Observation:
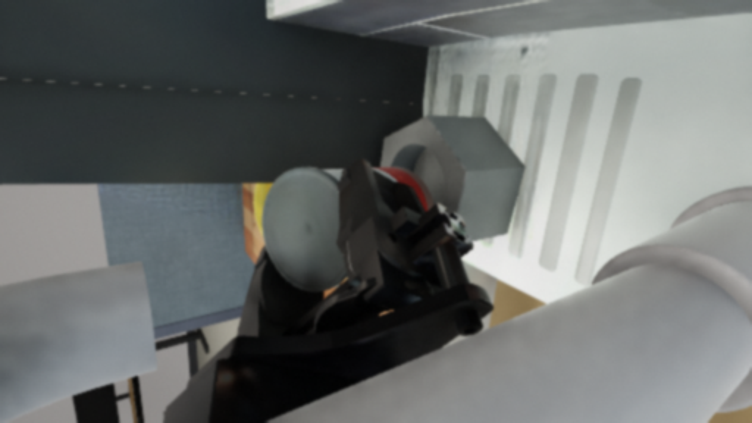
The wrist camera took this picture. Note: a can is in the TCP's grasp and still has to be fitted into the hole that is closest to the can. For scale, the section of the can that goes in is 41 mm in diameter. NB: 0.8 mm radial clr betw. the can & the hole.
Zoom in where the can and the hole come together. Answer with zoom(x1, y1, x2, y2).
zoom(190, 30, 480, 320)
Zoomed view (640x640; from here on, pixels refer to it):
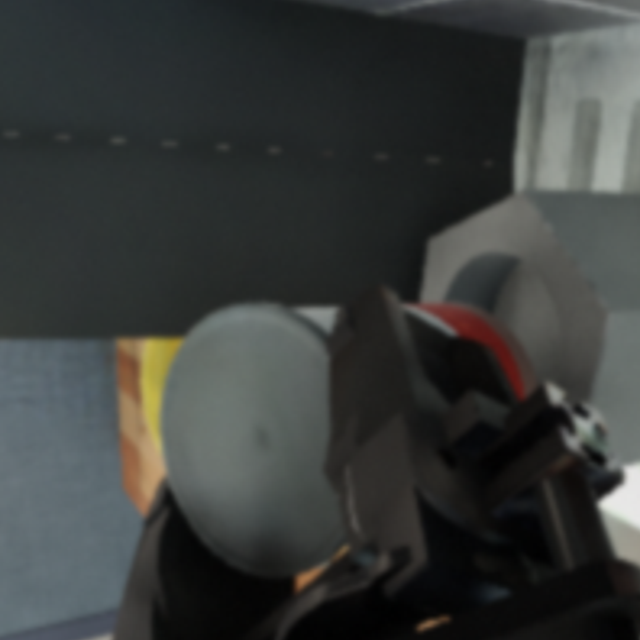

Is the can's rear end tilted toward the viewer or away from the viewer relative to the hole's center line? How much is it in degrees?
23 degrees toward

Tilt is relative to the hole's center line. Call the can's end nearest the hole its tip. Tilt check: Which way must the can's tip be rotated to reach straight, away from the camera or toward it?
The tip must be rotated 23° toward the camera.

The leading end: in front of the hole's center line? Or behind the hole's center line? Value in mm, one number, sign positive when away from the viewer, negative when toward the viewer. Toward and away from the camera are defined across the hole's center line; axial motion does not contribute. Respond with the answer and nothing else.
-0.8

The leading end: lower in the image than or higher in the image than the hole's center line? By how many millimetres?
9.9 mm lower

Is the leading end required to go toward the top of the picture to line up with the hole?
yes

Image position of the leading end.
(451, 398)

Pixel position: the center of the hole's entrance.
(494, 348)

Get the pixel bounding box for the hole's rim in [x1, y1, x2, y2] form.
[437, 251, 562, 441]

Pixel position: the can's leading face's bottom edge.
(464, 492)

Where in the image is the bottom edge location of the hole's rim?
(505, 442)

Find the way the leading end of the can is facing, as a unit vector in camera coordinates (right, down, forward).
[0.54, -0.11, 0.84]

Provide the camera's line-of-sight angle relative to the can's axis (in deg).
30

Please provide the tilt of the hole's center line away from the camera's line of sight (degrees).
50

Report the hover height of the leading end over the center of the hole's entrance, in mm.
14.0

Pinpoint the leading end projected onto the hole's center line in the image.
(444, 352)

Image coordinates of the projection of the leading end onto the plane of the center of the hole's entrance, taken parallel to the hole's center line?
(501, 391)

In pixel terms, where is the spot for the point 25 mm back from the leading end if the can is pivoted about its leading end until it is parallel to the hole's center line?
(351, 411)
